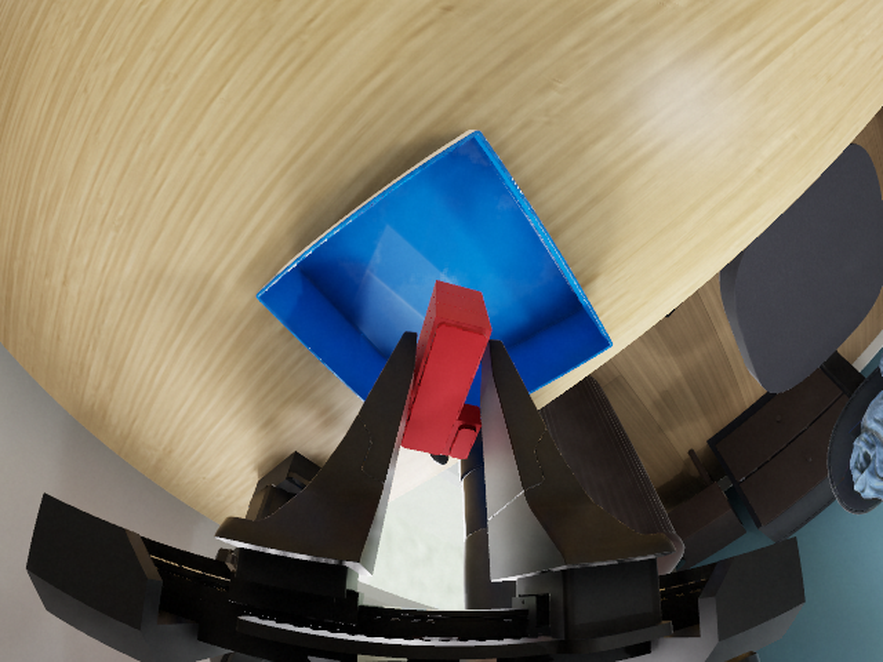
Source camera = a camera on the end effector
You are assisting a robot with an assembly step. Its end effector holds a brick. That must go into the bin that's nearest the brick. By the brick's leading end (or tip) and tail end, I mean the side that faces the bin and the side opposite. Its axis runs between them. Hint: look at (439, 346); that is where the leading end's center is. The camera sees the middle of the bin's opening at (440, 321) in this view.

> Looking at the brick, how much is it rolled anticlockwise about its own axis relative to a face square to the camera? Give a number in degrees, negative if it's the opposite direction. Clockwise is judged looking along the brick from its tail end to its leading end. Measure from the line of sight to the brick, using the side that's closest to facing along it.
-16
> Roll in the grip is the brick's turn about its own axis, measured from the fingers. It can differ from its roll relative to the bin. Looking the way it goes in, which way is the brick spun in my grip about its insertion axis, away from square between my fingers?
Clockwise
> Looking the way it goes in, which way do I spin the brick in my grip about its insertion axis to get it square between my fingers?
Counterclockwise
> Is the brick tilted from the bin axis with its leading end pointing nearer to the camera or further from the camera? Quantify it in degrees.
Further, 3°
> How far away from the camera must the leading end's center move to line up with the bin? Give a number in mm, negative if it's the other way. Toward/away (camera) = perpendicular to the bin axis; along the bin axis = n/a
0.4
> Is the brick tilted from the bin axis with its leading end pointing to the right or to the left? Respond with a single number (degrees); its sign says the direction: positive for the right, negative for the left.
0
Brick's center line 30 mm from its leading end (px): (440, 396)
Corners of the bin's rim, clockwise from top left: (259, 296), (471, 125), (610, 344), (420, 450)
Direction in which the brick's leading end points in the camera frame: [-0.01, -0.45, 0.89]
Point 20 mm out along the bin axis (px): (441, 347)
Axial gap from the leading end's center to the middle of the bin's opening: 19.7 mm
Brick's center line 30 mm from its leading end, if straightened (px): (439, 400)
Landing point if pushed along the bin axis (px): (439, 320)
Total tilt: 3°
